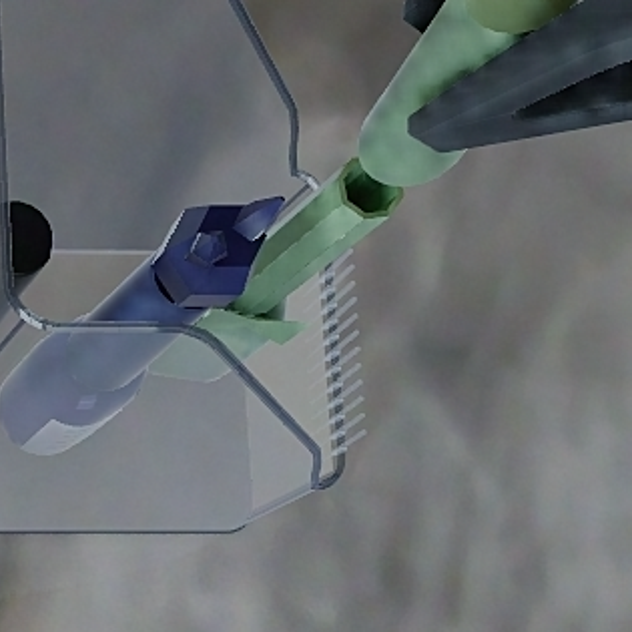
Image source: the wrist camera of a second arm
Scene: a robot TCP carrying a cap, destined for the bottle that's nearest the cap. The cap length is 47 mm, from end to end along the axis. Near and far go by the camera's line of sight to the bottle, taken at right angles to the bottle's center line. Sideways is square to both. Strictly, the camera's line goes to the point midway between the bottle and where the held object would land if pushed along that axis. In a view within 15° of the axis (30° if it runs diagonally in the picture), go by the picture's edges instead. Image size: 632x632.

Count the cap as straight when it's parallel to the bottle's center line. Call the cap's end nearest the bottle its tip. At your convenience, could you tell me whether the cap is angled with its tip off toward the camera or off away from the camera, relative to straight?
Away
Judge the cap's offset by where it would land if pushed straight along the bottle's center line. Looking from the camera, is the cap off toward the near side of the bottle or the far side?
Near side
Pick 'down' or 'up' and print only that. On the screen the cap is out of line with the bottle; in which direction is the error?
up
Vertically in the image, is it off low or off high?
High
